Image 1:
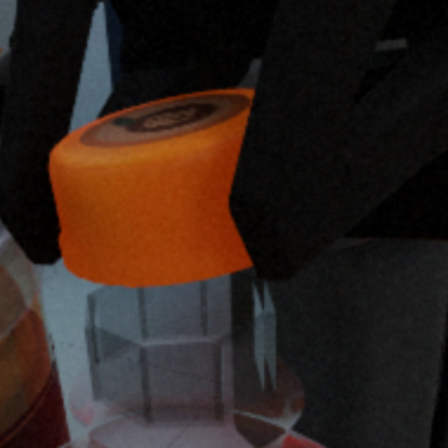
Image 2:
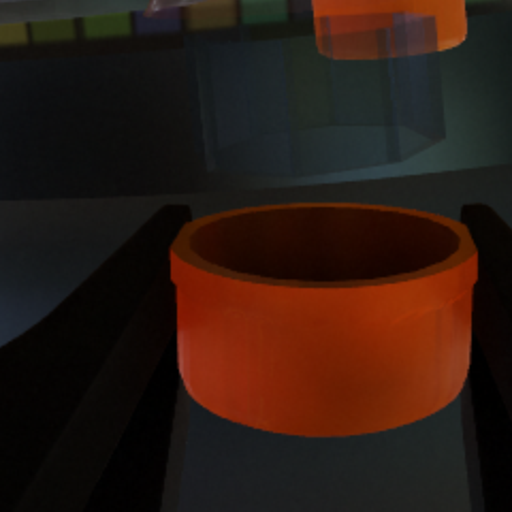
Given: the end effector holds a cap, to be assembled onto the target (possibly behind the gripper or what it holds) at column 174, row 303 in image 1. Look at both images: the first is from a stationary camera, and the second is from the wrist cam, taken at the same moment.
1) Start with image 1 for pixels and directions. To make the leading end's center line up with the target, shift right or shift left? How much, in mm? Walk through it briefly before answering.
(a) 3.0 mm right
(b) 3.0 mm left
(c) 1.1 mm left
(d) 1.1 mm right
Leading end at (178, 236), target at (174, 303)
Gap along the axis ≈ 9.3 mm
Pushed straight on, it lands at (182, 295)
Its miss has a component of 8.3 px right
Scale that way ≈ 7.54 px/mm
Offset = 8.3 / 7.54 = 1.1 mm
So: c
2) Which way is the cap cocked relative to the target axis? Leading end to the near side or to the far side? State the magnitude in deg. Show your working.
If it were straight, the cap would be seen about 65° from end-on
It's seen about 69° from end-on
Its back end leans 69 - 65 = 4° to the far side, so its leading end points to the near side
So: 4° to the near side
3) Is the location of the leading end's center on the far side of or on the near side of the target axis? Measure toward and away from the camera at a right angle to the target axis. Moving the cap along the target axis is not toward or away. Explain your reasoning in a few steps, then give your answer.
Image 1: leading end at (178, 236), target at (174, 303)
Image 2: leading end at (324, 239), target at (318, 147)
Let g be the gap along the axis, d the offset away from image 1's camera, and s the offset to the right in image 1
s ≈ 1.1 mm
In image 1 it looks 9.2 mm out along the axis: 0.87 g + 0.49 d = 9.2
In image 2 it looks -0.2 mm across the axis (right is positive): -0.52 d + 0.86 s = -0.2
Solving: g = 9.3 mm, d = 2.2 mm
So: far side
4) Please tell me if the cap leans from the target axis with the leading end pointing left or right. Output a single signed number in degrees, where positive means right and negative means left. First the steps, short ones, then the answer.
Leading end at (178, 236)
10 mm back along its center line: (168, 167)
If it were straight, that would be at (174, 167)
The difference has a component of 5.9 px left
At about 8.15 px/mm, that's 5.9 / 8.15 = 0.7 mm
Its back end leans asin(0.7 / 10) = 4° that way, so its leading end points right
So: 4
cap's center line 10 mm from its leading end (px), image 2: (324, 328)
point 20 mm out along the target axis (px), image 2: (335, 325)
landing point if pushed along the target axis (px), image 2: (316, 152)
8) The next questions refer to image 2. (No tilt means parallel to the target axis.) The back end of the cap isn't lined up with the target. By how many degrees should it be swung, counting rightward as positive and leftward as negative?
+5°
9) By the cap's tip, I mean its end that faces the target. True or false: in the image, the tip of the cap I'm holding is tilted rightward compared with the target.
True
